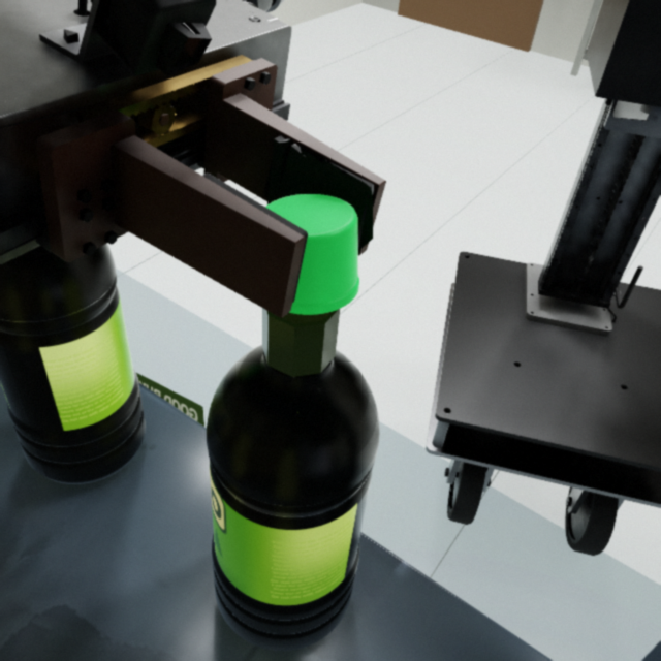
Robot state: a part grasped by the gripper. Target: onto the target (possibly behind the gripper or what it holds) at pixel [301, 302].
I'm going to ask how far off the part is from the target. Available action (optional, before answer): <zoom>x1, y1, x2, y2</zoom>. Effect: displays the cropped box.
<zoom>200, 150, 410, 360</zoom>
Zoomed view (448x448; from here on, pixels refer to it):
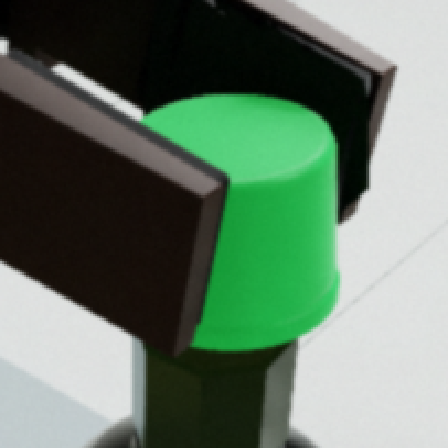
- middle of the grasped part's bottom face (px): (234, 291)
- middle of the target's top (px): (216, 323)
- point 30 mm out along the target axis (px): (227, 151)
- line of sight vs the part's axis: 57 degrees
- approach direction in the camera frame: [-0.08, 0.75, 0.66]
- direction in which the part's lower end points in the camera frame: [0.01, 0.80, 0.60]
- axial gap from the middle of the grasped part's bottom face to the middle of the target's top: 6.7 mm
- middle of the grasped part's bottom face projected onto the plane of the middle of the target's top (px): (232, 327)
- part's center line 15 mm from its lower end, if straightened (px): (241, 206)
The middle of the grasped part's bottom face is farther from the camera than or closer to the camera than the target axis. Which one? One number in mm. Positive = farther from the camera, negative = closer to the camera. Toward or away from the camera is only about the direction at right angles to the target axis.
-0.6
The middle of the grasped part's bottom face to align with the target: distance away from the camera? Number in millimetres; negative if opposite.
0.6
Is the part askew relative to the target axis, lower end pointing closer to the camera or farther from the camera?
closer
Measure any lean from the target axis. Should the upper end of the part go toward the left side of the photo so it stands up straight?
No
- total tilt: 7 degrees
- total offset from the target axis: 2.4 mm
